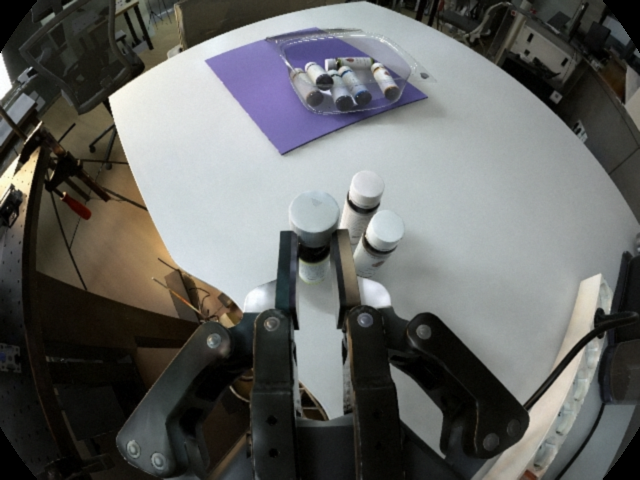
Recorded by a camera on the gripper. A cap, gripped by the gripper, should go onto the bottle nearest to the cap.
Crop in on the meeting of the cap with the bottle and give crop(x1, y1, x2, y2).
crop(260, 190, 370, 300)
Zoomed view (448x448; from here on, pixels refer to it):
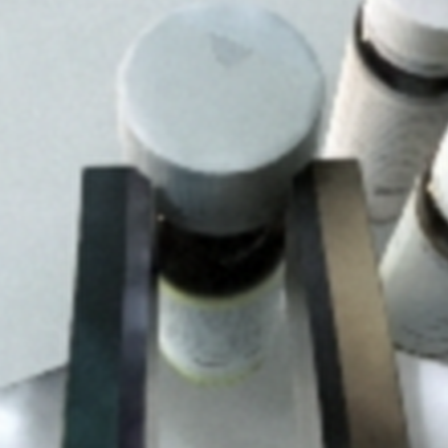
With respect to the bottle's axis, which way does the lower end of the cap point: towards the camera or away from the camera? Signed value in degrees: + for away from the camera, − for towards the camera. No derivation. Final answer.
-3
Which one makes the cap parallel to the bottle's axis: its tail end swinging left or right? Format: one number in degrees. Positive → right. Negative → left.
0
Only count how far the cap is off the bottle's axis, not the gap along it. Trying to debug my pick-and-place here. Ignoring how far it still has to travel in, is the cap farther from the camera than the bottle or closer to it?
Closer
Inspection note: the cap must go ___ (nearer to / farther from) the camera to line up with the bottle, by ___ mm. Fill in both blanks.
Farther from, 7.1 mm
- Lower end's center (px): [219, 147]
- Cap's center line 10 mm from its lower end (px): [220, 100]
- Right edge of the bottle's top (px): [273, 199]
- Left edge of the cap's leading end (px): [123, 146]
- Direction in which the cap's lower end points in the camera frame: [-0.03, 0.44, 0.90]
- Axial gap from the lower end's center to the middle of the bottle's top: 31.5 mm
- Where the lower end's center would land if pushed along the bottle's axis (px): [218, 245]
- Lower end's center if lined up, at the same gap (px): [216, 91]
